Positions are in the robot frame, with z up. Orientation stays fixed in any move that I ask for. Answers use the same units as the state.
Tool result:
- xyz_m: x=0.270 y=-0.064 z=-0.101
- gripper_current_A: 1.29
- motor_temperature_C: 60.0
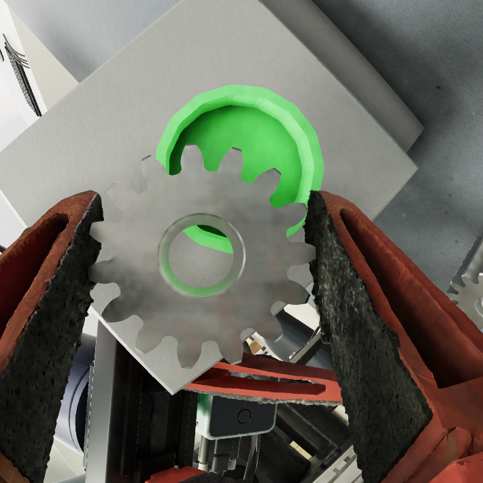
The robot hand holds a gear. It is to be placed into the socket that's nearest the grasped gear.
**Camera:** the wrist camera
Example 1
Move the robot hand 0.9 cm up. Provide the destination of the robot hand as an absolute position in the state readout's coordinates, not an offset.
x=0.270 y=-0.064 z=-0.092
